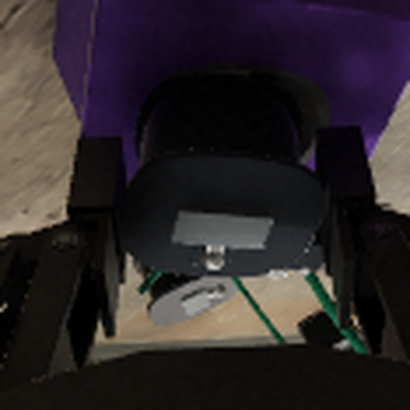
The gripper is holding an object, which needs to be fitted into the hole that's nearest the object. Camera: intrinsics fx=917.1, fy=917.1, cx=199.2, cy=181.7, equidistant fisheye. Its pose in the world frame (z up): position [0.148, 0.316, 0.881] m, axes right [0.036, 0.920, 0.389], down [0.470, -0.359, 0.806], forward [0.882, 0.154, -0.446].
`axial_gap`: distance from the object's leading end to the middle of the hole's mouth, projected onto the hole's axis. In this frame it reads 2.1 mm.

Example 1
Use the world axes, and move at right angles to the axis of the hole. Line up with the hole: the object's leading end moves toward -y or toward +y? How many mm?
2.9 mm +y
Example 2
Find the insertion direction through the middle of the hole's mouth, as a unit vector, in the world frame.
[0.13, 0.36, -0.92]
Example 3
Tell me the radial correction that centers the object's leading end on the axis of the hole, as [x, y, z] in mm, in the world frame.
[1.9, 2.9, 1.4]
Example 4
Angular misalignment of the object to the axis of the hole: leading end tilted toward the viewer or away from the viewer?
Away
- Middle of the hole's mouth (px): (234, 128)
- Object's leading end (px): (218, 130)
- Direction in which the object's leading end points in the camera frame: [-0.01, -0.78, 0.63]
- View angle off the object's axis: 48 degrees
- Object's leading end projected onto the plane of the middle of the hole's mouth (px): (217, 122)
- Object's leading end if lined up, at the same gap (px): (235, 136)
